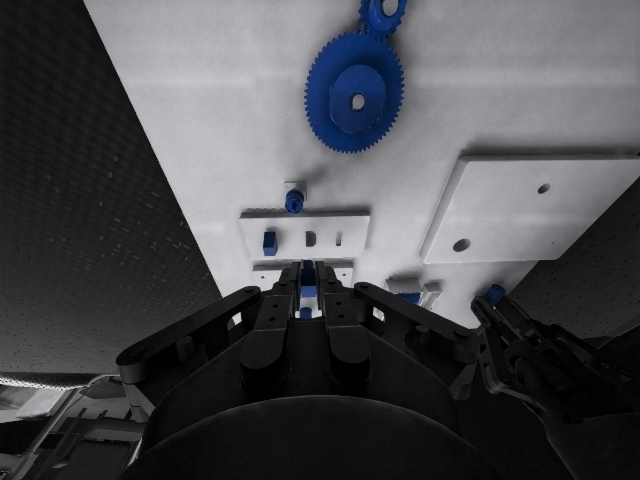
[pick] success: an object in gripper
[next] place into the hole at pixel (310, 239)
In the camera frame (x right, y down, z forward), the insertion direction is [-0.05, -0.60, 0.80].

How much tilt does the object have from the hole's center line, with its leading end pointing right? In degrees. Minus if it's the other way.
-1
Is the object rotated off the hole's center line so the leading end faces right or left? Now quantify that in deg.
left, 1°
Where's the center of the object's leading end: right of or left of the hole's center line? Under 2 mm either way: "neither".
left
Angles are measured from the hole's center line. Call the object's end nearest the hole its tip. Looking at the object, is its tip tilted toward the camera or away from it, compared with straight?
toward
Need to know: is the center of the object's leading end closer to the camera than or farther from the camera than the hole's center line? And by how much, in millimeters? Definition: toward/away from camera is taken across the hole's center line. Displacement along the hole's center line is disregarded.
farther, 10 mm
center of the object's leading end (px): (308, 264)
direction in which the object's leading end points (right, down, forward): [-0.06, -0.77, 0.64]
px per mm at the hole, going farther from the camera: 0.8
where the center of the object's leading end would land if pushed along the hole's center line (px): (308, 247)
